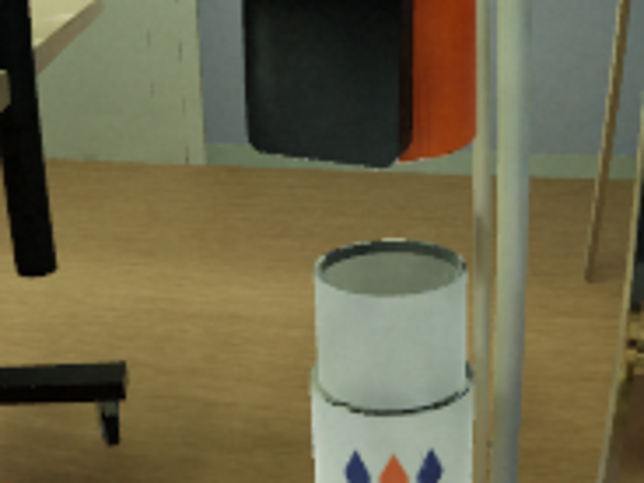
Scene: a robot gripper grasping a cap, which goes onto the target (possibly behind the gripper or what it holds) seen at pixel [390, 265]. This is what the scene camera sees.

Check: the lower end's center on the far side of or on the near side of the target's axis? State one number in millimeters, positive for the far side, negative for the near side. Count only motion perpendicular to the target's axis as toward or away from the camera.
-0.1
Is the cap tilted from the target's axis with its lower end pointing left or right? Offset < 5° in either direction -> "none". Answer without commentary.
none
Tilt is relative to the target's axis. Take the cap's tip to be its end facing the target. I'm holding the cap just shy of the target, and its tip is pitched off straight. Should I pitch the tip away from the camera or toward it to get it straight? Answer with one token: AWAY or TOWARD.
TOWARD
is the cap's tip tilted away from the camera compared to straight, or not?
yes
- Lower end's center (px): [385, 132]
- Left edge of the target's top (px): [313, 266]
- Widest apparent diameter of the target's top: 151 px
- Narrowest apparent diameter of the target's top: 56 px
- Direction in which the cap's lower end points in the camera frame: [0.03, 0.95, 0.32]
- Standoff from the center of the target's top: 21.5 mm
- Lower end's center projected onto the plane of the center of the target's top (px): [388, 266]
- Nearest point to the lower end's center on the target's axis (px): [387, 131]
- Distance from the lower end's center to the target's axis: 0.4 mm
